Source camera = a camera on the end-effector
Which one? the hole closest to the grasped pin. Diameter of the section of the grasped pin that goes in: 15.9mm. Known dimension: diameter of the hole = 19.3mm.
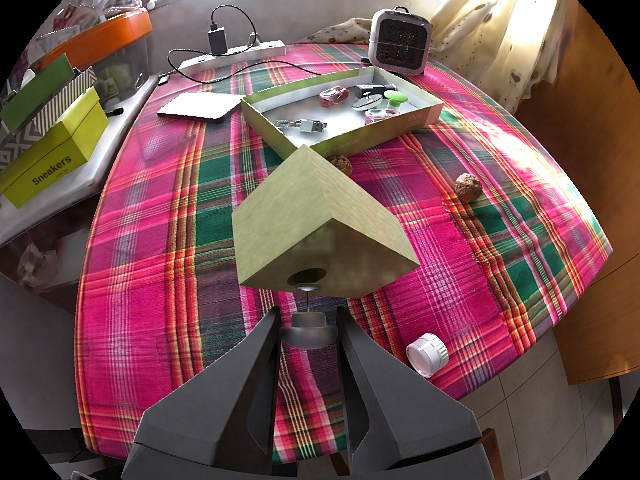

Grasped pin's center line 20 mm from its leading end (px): (308, 326)
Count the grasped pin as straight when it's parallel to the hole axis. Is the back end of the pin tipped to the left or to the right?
left
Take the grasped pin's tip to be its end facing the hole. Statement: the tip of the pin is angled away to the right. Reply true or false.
true
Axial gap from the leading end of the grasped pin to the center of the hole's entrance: 3.3 mm
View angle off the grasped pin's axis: 82.2°
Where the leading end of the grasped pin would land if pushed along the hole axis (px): (305, 277)
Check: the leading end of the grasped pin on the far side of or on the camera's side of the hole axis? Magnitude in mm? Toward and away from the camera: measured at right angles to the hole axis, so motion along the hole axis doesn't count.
Camera's side, 0.6 mm
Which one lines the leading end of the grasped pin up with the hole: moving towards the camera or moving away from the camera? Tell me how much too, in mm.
Away, 0.6 mm
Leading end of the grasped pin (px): (307, 283)
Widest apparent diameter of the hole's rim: 41 px
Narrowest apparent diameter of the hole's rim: 15 px
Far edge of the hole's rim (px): (308, 284)
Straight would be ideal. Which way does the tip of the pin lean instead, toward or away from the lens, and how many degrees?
Toward the lens, 11.9°
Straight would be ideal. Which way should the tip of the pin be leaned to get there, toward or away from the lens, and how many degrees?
Away from the lens, 11.9°
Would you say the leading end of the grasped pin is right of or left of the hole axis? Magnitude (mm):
Left, 0.5 mm
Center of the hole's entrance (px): (306, 277)
